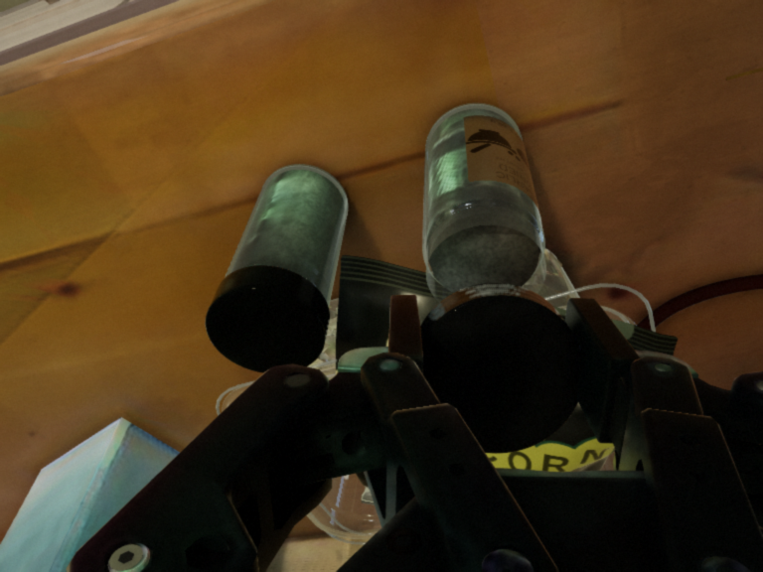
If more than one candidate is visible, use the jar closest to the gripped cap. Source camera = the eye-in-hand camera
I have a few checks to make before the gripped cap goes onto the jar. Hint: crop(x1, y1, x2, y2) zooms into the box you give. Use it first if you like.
crop(310, 180, 690, 560)
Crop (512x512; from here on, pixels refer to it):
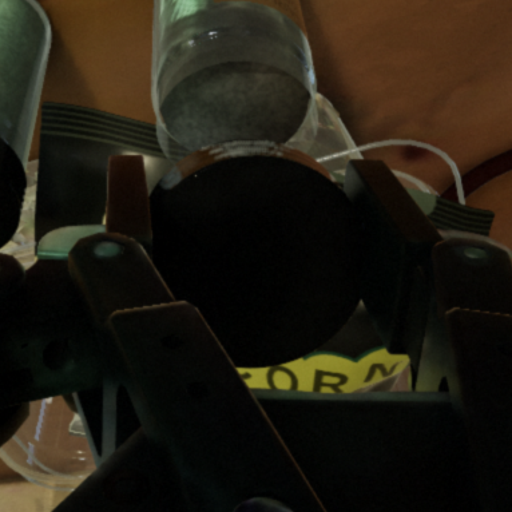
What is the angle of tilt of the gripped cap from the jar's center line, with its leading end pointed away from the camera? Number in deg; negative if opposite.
24.2
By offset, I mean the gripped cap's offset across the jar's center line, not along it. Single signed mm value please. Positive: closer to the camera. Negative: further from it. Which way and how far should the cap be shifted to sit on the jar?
-1.5
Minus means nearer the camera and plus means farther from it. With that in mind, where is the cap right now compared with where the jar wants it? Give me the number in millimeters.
-1.5 mm
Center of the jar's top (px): (234, 106)
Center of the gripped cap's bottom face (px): (244, 241)
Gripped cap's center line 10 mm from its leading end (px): (251, 261)
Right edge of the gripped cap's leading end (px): (354, 230)
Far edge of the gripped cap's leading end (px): (258, 337)
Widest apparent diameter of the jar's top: 147 px
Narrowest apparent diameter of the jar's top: 115 px
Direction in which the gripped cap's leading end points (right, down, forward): [0.05, -0.27, 0.96]
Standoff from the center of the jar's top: 47.8 mm
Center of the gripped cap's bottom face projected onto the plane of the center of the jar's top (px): (231, 102)
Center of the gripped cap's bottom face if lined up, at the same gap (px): (247, 246)
